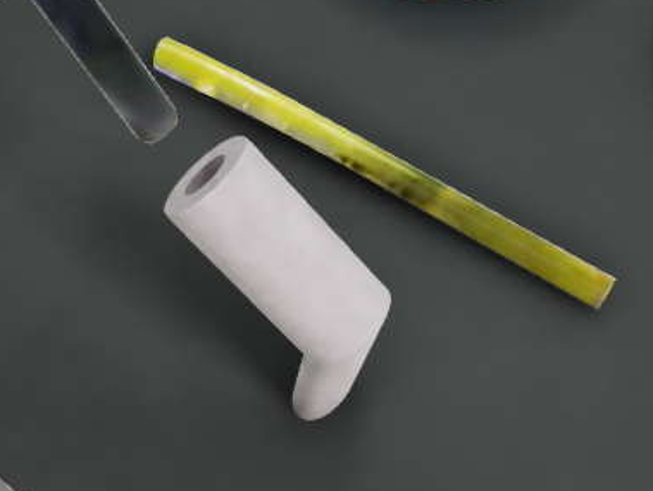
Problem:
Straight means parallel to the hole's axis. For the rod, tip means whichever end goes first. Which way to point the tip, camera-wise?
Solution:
Toward the camera.
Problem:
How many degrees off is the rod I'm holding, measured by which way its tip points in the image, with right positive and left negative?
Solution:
-7°
